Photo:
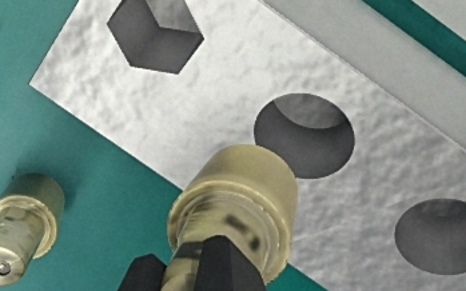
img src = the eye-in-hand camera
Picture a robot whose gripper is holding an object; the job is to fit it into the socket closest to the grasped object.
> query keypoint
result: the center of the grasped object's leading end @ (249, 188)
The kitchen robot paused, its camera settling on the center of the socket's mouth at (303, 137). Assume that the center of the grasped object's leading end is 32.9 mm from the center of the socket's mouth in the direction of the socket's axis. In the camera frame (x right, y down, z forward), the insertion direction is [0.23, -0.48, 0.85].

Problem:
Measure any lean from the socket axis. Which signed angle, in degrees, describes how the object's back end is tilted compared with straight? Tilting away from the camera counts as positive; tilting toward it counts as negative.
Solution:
-8°
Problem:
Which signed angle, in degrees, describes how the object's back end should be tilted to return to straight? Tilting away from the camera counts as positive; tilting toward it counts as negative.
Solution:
+8°
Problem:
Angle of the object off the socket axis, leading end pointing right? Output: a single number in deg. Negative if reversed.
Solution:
3
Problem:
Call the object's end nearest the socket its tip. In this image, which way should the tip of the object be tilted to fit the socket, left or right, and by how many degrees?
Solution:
Left, 3 degrees
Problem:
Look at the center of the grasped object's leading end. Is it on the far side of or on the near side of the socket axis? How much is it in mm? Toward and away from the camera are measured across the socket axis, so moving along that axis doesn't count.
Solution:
5.8 mm to the near side
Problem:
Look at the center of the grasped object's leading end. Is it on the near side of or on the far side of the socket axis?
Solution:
near side
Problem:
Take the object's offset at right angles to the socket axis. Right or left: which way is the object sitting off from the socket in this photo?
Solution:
left
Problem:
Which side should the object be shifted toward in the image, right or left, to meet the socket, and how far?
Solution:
Right, 8.3 mm
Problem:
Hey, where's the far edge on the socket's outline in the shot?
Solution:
(291, 177)
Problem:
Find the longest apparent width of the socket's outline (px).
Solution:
102
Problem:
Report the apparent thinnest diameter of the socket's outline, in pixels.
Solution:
84
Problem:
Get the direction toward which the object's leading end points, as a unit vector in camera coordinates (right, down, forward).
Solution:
[0.24, -0.34, 0.91]
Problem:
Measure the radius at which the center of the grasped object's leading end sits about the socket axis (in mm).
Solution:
10.1
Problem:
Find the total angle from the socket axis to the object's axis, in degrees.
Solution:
9
